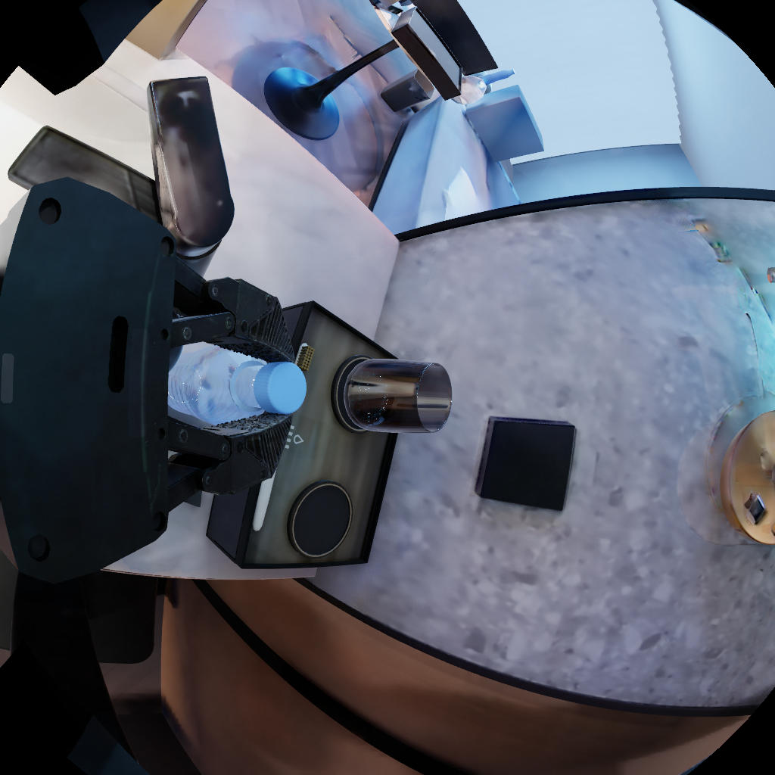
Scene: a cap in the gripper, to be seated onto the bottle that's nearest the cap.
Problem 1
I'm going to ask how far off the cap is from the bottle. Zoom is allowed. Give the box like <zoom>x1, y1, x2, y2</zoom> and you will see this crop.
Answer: <zoom>220, 330, 330, 440</zoom>
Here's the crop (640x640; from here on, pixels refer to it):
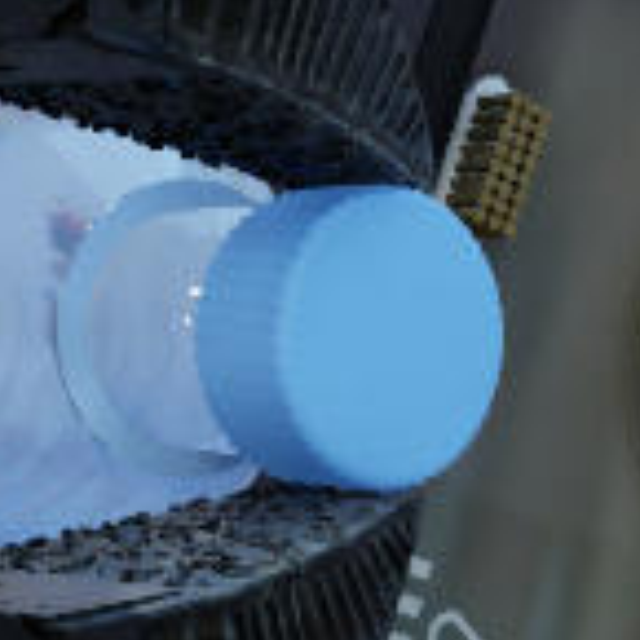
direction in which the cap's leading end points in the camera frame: [-0.84, -0.01, 0.54]
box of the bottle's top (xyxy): [129, 206, 340, 454]
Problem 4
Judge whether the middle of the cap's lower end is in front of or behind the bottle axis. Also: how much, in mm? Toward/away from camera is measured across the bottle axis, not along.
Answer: behind, 7 mm
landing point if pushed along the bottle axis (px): [294, 335]
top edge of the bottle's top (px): [244, 206]
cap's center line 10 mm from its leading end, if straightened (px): [364, 338]
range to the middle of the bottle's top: 20.6 cm
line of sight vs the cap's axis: 38°
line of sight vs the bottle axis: 30°
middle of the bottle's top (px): [238, 330]
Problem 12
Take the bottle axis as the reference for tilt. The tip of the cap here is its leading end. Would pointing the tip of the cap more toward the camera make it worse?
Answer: Yes
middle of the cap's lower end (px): [312, 336]
